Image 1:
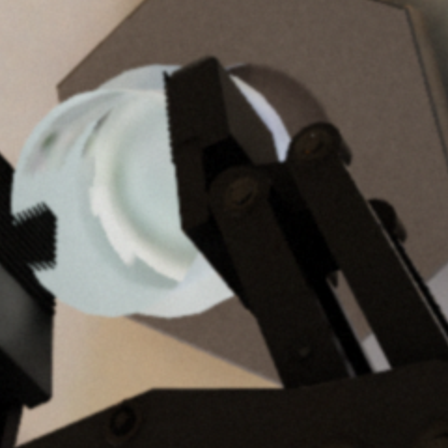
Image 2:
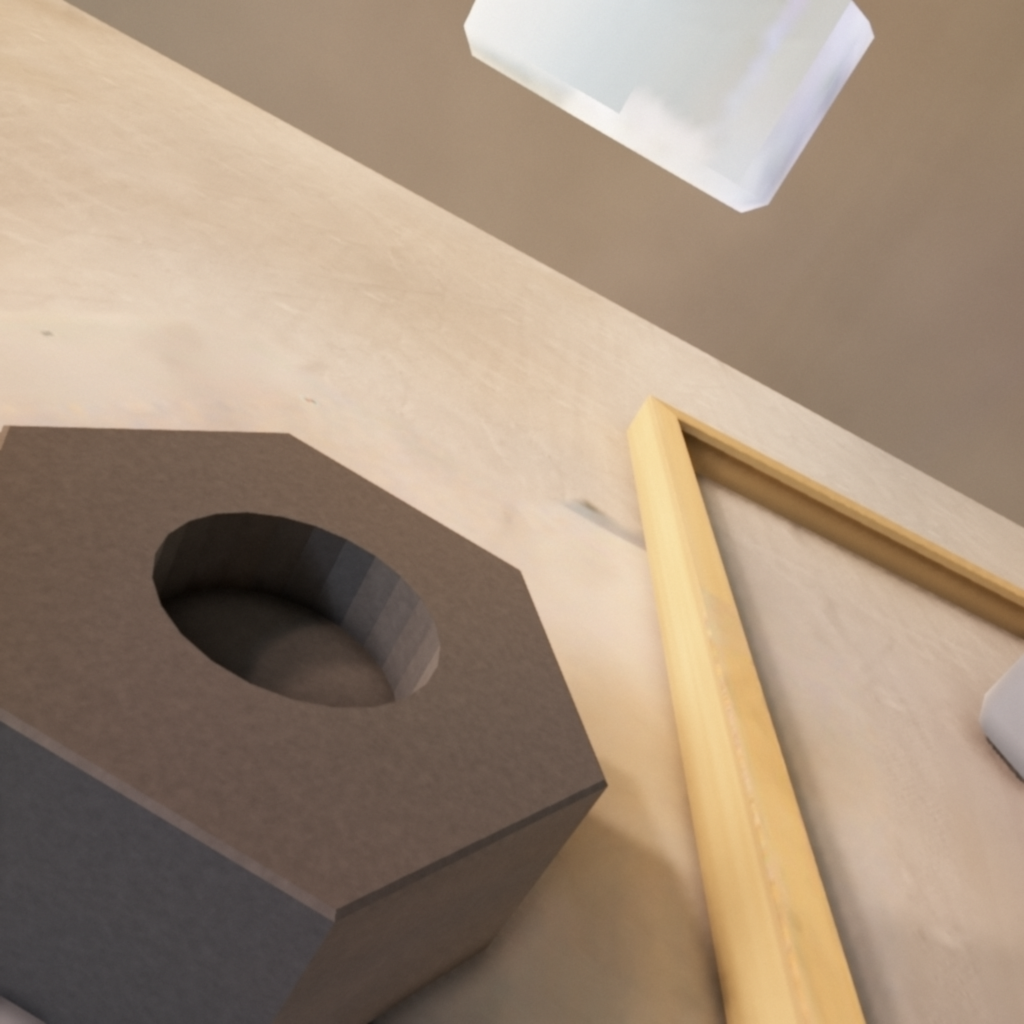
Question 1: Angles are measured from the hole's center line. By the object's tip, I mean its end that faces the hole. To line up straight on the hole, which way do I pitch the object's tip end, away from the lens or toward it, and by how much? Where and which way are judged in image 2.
Away from the lens, 2°
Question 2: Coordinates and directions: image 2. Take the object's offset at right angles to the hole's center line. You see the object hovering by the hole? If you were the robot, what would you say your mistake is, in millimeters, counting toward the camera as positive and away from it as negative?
+3.3 mm
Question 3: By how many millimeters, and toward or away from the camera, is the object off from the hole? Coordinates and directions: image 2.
3.3 mm toward the camera.
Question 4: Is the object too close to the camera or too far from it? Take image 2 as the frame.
Too close
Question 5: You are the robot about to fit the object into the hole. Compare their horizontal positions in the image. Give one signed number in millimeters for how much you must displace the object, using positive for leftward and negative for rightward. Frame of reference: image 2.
+7.5 mm
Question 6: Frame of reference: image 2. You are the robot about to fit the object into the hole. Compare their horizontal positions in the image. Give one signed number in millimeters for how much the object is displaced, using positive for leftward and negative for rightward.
-7.5 mm
